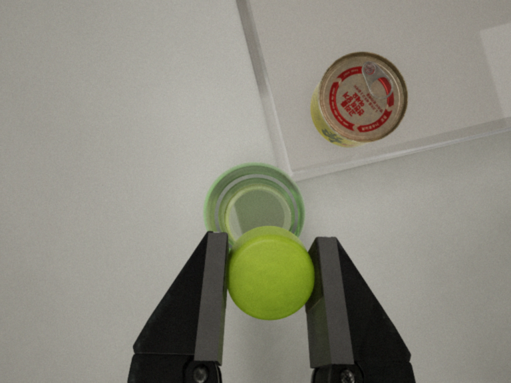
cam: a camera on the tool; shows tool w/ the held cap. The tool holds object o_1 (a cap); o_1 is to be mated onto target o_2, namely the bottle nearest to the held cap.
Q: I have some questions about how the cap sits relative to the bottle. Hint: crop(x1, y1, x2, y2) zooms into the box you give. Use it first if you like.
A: crop(190, 163, 410, 383)
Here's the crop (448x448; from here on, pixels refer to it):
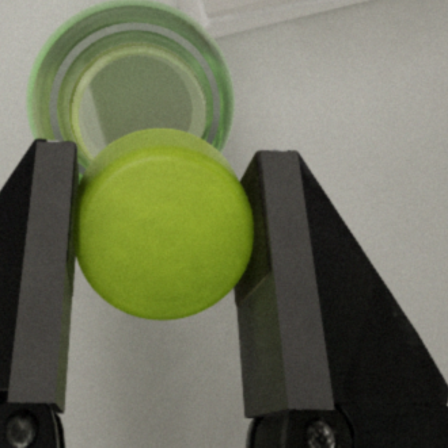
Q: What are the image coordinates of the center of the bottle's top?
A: [141, 117]
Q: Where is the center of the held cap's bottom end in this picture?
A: [158, 209]
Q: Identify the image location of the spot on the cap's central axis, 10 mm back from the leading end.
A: [163, 232]
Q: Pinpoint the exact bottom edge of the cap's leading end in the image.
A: [158, 289]
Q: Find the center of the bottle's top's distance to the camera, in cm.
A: 12.4 cm
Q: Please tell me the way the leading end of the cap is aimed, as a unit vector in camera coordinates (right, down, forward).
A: [-0.03, -0.12, 0.99]
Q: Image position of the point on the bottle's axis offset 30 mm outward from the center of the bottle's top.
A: [152, 133]
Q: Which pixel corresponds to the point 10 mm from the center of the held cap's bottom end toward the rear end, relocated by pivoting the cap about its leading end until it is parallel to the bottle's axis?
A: [164, 224]
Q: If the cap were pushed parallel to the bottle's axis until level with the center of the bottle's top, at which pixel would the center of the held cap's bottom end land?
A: [152, 192]
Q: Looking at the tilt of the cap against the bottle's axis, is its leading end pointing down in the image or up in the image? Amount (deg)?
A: up, 8°
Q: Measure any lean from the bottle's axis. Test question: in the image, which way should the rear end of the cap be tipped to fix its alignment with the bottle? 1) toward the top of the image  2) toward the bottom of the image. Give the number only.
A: 1
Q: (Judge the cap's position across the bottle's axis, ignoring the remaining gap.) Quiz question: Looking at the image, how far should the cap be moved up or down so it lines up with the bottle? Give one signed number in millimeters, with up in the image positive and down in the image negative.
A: +15.3 mm
